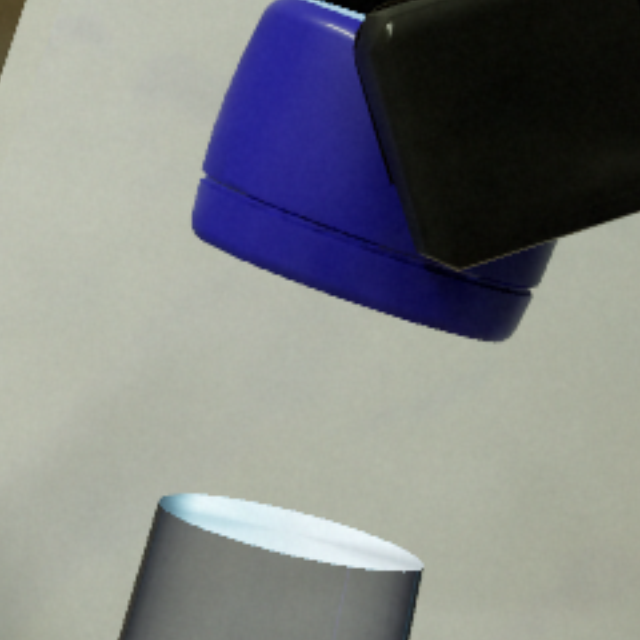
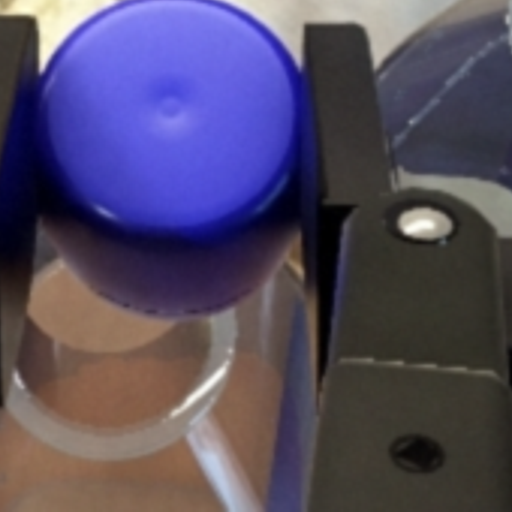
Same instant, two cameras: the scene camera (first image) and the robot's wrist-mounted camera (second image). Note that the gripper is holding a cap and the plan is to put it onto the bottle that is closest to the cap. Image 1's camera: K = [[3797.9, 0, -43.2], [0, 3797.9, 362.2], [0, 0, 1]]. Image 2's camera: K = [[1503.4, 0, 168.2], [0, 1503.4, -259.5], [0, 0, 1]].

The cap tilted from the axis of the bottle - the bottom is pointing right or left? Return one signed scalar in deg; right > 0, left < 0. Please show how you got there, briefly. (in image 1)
Bottom at (348, 286)
10 mm back along its center line: (387, 175)
If it were straight, that would be at (375, 172)
The difference has a component of 12.3 px right
At about 11.84 px/mm, that's 12.3 / 11.84 = 1.0 mm
Its rear end leans asin(1.0 / 10) = 6° that way, so its bottom points left
Answer: -6
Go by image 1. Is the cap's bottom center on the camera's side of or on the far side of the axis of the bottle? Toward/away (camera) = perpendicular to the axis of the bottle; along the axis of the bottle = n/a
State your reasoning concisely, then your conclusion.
Image 1: bottom at (348, 286), bottle at (291, 531)
Image 2: bottom at (173, 193), bottle at (108, 261)
Let g be the gap along the axis, d the offset away from image 1's camera, and s the offset to the right in image 1
s ≈ -0.2 mm
In image 1 it looks 21.4 mm out along the axis: 0.99 g + 0.16 d = 21.4
In image 2 it looks 7.7 mm across the axis (right is positive): 0.94 d - 0.34 s = 7.7
Solving: g = 20.3 mm, d = 8.1 mm
Answer: far side
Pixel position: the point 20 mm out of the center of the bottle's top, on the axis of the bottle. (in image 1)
(347, 300)
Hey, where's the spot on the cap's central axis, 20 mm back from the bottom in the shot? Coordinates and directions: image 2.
(170, 115)
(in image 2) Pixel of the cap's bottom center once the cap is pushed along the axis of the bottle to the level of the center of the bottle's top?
(172, 277)
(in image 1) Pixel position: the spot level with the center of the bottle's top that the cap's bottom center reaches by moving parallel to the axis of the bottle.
(292, 516)
